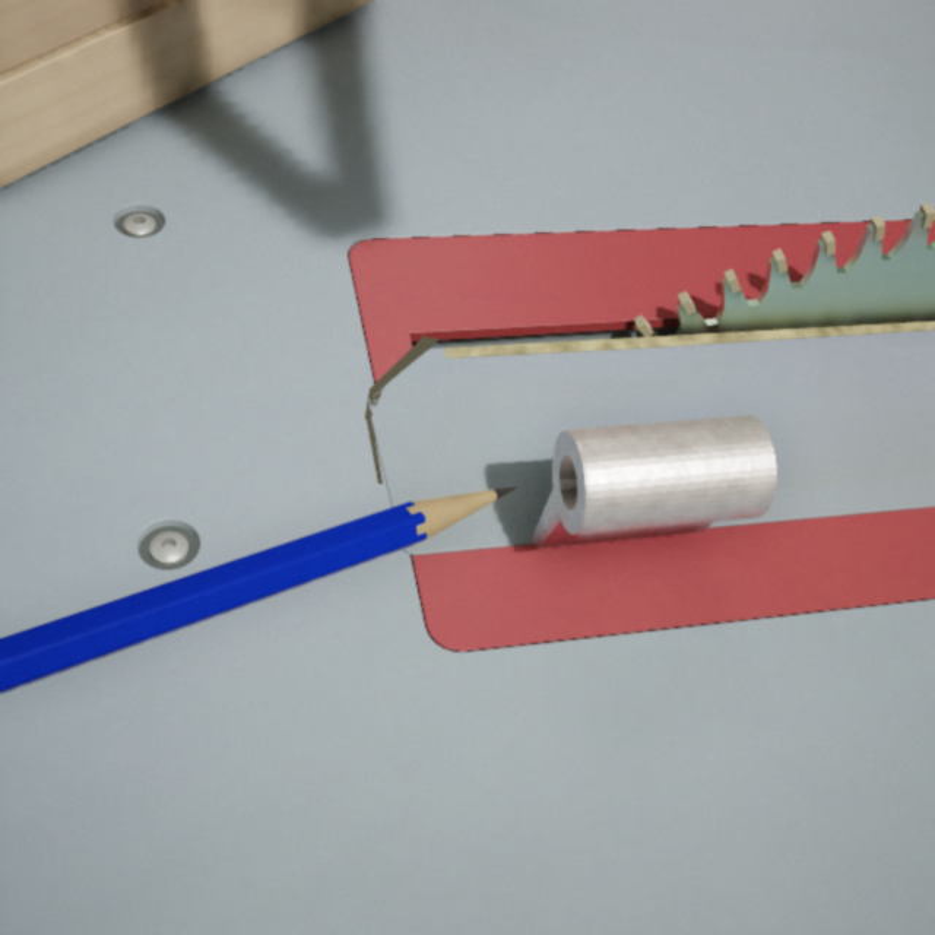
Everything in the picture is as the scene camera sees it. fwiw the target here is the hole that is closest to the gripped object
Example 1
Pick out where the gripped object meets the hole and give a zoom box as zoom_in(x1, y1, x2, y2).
zoom_in(430, 310, 740, 620)
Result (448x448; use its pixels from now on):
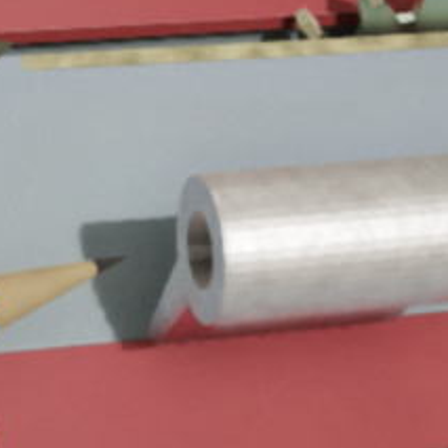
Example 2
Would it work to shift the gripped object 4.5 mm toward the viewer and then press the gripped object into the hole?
Not yet. That move goes the wrong way. Swing the gripped object's back end 11° toward the top of the picture and 22° away from the viewer, pivoting on its leading end. Shift the gripped object 4.5 mm away from the viewer. Then push it straight in.
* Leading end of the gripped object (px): x=123, y=257
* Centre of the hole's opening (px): x=199, y=250
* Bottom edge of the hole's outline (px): x=203, y=291
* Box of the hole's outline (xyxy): [187, 210, 213, 290]
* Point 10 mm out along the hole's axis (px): x=114, y=258
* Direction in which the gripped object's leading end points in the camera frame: [0.78, -0.25, 0.58]
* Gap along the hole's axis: 10.1 mm
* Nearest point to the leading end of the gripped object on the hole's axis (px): x=112, y=258
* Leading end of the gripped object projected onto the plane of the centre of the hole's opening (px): x=212, y=249
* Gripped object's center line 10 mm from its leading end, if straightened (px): x=34, y=265
